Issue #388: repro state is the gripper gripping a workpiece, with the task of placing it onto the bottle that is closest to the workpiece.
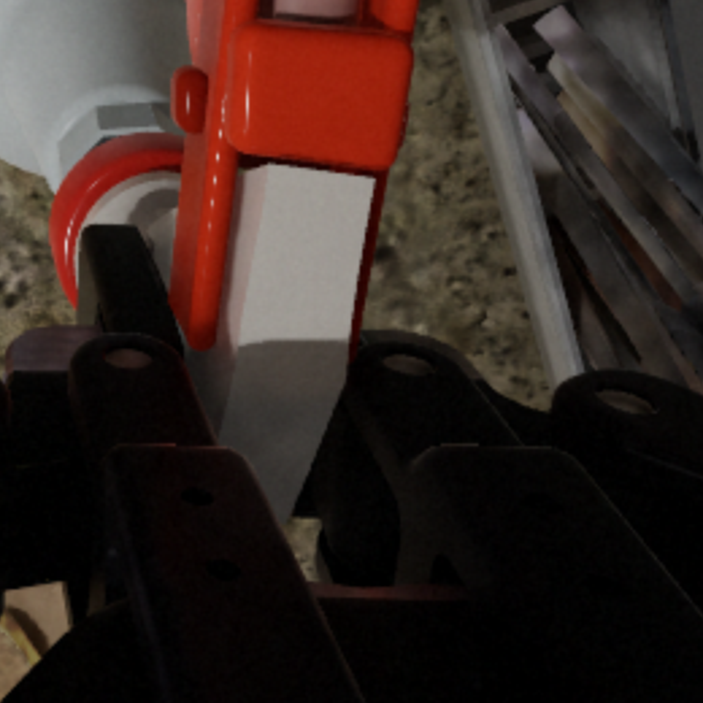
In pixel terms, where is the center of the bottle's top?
[130, 188]
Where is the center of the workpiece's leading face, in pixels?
[148, 228]
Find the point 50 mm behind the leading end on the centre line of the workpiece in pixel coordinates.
[207, 329]
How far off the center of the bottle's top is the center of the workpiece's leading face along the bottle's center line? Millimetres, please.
30 mm
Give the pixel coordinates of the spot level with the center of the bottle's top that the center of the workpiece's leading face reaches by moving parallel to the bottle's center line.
[128, 151]
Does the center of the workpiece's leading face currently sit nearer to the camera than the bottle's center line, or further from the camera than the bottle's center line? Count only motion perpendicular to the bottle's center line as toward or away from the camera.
nearer
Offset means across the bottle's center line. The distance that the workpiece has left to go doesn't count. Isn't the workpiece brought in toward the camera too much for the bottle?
Yes
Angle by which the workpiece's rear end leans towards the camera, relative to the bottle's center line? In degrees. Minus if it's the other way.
14
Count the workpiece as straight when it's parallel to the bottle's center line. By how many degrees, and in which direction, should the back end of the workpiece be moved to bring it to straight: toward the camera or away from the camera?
14°, away from the camera
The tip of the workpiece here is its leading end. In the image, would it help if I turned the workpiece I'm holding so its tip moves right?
Yes
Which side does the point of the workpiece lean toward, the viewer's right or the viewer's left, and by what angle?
The viewer's left, 4°
